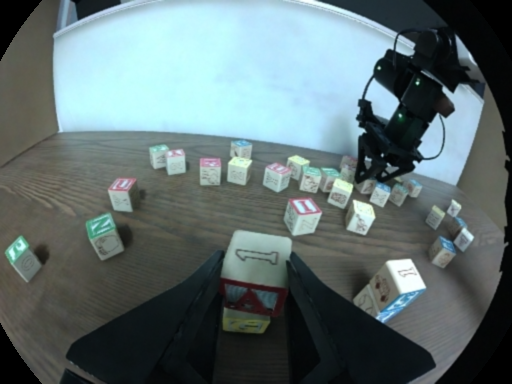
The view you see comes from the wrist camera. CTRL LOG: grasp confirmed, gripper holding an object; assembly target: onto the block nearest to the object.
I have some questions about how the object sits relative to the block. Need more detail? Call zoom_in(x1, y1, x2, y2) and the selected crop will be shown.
zoom_in(180, 220, 320, 360)
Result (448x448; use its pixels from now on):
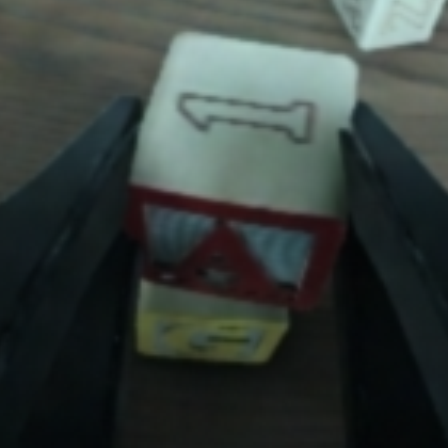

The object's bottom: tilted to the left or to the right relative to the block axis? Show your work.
Bottom at (238, 222)
30 mm back along its center line: (250, 114)
If it were straight, that would be at (266, 119)
The difference has a component of 16.5 px to the left
At about 7.22 px/mm, that's 16.5 / 7.22 = 2.3 mm
Its upper end leans asin(2.3 / 30) = 4° that way, so its bottom points to the right
=> right

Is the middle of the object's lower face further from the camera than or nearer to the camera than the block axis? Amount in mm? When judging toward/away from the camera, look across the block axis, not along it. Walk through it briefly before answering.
Bottom at (238, 222), block at (216, 253)
Gap along the axis ≈ 23.7 mm
Pushed straight on, it lands at (223, 276)
Its miss has a component of 20.6 px nearer to the camera
Scale that way ≈ 4.2 px/mm
Offset = 20.6 / 4.2 = 4.9 mm
=> 4.9 mm nearer

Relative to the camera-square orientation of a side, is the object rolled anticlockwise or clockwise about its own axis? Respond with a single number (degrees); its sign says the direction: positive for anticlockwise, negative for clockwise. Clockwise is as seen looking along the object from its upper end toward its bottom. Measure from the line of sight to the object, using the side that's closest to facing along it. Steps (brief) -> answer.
Across its bottom, its midline runs from (157, 206) to (321, 235)
Square to the camera, that would run from (156, 212) to (321, 229)
So it's rolled about 5° clockwise
=> -5

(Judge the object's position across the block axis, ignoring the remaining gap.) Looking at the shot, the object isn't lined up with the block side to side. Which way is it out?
Right

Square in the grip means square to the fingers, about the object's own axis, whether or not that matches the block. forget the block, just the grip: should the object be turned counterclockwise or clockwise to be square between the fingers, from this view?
counterclockwise

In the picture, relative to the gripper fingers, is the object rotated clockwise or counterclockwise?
It's rotated clockwise.

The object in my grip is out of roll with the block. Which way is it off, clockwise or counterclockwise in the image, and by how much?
Clockwise, by 9°.

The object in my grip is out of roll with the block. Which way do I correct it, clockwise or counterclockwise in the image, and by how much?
Counterclockwise, by 9°.
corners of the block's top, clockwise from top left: (153, 185), (284, 197), (288, 323), (138, 312)
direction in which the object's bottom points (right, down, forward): [-0.06, 0.85, 0.52]
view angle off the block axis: 27°
